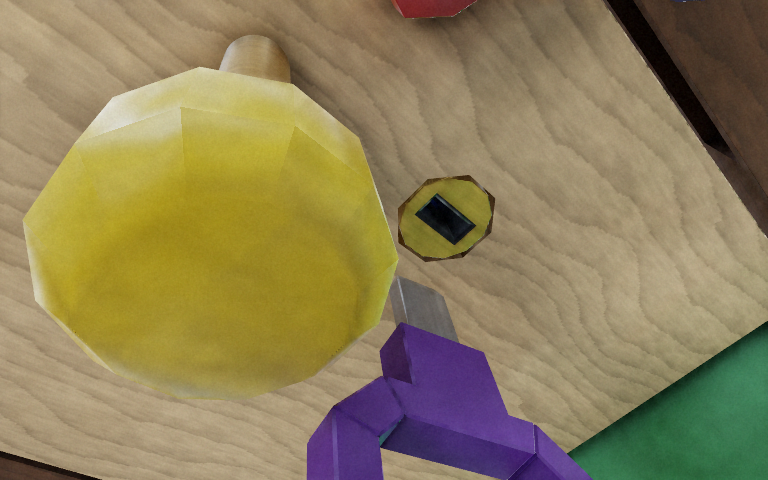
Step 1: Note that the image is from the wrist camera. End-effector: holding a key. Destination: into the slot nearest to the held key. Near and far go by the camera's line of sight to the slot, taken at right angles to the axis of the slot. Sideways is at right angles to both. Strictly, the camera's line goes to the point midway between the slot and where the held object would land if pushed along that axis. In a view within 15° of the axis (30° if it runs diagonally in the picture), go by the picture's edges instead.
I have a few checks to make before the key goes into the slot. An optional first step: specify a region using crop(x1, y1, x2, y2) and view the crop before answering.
crop(170, 100, 550, 480)
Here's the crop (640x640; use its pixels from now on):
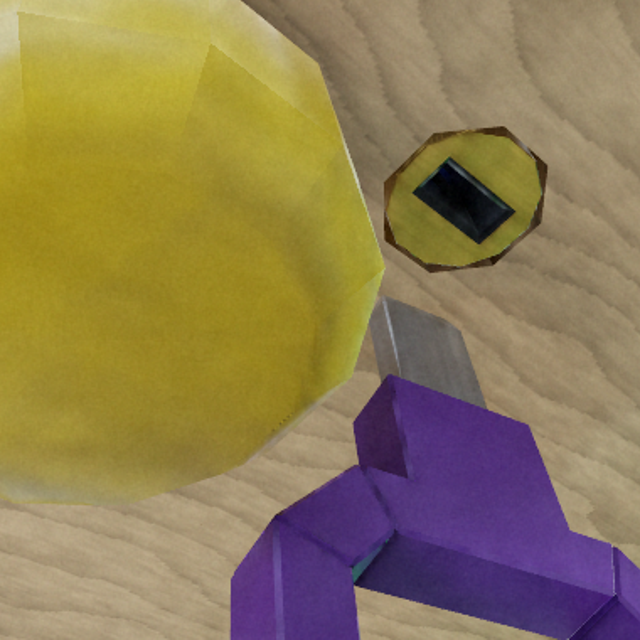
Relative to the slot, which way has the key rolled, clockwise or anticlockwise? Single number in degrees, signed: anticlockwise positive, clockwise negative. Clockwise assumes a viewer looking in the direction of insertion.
15
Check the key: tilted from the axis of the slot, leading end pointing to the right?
Yes
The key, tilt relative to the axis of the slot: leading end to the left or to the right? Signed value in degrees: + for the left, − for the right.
-2
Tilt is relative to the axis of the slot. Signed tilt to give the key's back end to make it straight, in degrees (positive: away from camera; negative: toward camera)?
+4°
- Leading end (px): (411, 311)
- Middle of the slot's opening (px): (464, 203)
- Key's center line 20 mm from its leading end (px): (454, 467)
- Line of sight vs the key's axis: 38°
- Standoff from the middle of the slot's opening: 17.8 mm
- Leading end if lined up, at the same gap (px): (512, 299)
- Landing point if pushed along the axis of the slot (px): (377, 211)
